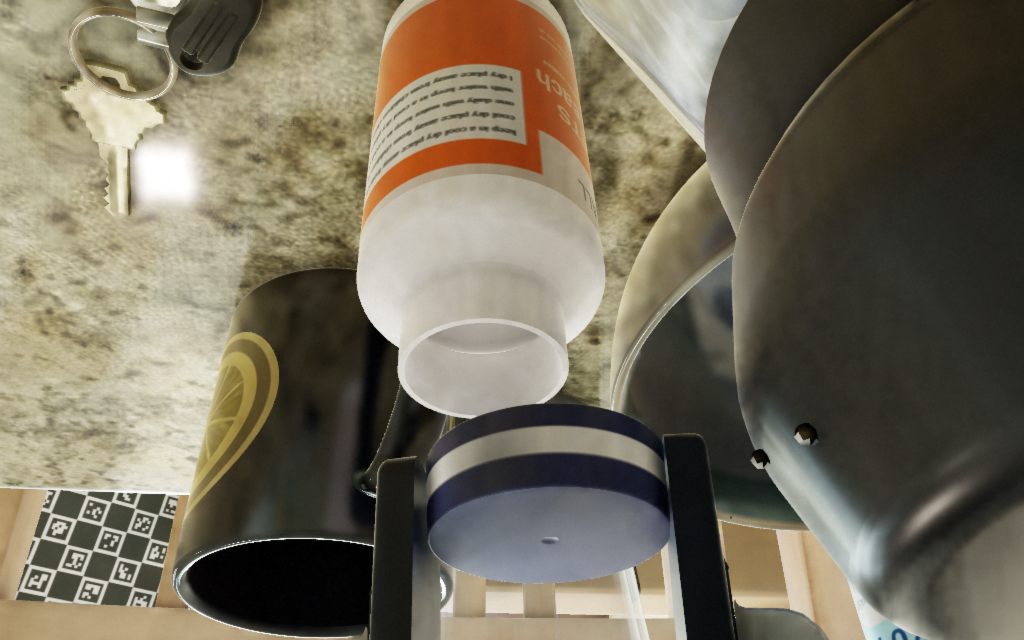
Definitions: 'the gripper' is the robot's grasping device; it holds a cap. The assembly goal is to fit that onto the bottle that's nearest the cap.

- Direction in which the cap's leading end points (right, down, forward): [-0.03, -0.79, 0.61]
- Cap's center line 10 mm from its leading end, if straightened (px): [549, 519]
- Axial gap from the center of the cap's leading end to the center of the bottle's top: 20 mm
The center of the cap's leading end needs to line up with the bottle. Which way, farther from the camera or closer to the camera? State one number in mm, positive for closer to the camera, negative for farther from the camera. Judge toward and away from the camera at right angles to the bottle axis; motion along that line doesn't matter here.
-1
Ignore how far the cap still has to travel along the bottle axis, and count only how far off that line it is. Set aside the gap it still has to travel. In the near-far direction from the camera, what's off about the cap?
It's too near the camera.
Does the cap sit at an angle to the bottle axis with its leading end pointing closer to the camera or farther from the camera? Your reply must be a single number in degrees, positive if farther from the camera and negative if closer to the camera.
-2
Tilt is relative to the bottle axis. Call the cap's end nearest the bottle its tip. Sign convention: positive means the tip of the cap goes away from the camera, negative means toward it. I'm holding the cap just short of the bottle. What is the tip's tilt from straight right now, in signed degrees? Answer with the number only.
-2
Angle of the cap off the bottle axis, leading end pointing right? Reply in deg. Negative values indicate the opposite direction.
1
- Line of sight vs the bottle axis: 54 degrees
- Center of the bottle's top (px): [483, 372]
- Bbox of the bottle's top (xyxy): [397, 317, 569, 419]
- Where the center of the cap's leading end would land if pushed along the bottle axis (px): [538, 368]
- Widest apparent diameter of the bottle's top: 172 px
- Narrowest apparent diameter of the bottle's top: 101 px
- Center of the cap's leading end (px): [545, 464]
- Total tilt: 2 degrees
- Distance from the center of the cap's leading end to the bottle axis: 10 mm
